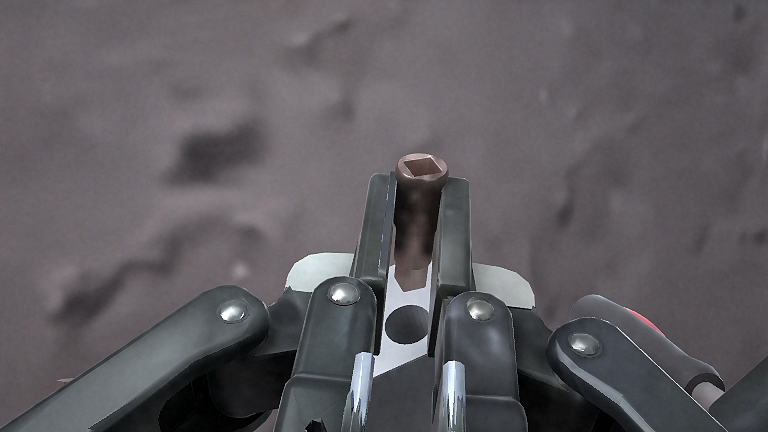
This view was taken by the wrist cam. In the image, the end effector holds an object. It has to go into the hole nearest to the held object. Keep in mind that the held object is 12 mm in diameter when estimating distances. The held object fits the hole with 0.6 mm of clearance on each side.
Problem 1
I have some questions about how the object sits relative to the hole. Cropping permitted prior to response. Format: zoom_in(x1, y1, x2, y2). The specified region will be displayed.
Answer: zoom_in(240, 102, 570, 432)
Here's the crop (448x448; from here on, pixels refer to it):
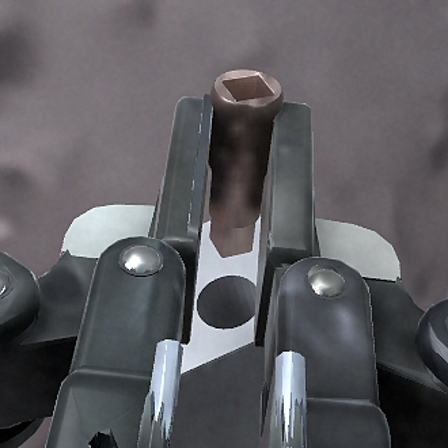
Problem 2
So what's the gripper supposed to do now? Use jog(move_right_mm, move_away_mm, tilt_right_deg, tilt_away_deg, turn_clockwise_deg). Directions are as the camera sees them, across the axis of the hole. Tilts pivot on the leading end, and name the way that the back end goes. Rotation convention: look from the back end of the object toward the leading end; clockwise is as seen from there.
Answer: jog(-3.5, 4.1, -17, -7, 0)
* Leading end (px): [230, 245]
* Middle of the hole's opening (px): [228, 301]
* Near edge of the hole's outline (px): [235, 327]
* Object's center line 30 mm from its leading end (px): [245, 107]
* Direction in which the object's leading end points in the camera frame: [-0.06, 0.81, 0.58]
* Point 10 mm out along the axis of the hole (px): [219, 271]
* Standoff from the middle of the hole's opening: 21.4 mm
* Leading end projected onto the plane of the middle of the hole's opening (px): [249, 312]
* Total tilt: 18.0°
